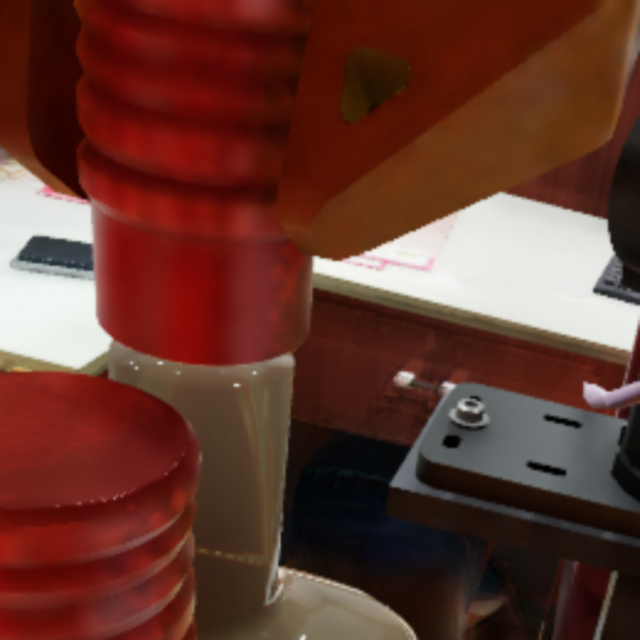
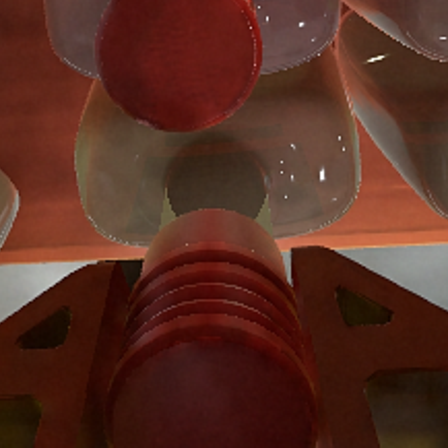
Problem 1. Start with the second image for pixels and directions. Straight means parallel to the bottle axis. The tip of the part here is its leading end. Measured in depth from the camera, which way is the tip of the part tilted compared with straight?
Away from the camera
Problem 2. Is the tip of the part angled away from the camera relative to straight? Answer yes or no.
yes
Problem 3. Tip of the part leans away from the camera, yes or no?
Yes
